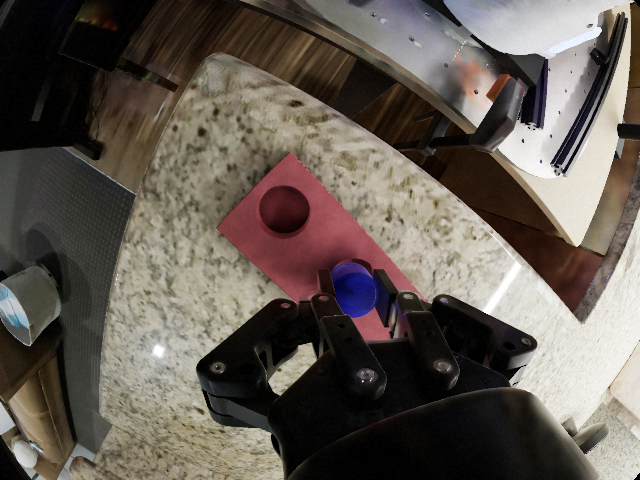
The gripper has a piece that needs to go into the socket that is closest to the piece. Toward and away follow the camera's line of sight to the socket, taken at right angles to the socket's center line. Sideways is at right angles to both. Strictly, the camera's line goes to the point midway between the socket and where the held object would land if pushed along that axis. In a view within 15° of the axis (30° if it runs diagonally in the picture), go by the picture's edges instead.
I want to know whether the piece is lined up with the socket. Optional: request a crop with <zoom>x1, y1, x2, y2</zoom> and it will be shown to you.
<zoom>310, 220, 420, 330</zoom>
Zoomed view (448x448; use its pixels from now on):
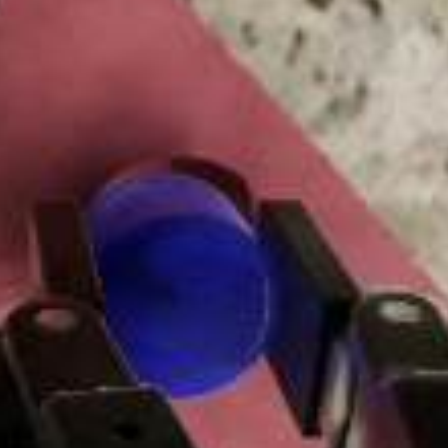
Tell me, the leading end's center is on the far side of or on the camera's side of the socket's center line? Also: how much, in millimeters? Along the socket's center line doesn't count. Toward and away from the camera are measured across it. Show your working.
Leading end at [157, 261], socket at [173, 251]
Gap along the axis ≈ 8.0 mm
Pushed straight in, it lands at [150, 241]
Its miss has a component of 17.7 px towards the camera
Scale that way ≈ 5.21 px/mm
Offset = 17.7 / 5.21 = 3.4 mm
Answer: 3.4 mm to the camera's side
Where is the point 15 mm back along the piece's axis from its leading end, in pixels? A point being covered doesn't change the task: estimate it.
[174, 295]
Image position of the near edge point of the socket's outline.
[138, 165]
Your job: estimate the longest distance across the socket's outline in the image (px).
201
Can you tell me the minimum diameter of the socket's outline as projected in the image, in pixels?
178
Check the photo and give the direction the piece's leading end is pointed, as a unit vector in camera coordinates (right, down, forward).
[-0.06, -0.18, 0.98]
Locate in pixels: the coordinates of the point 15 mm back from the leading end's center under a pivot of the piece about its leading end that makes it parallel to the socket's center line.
[174, 303]
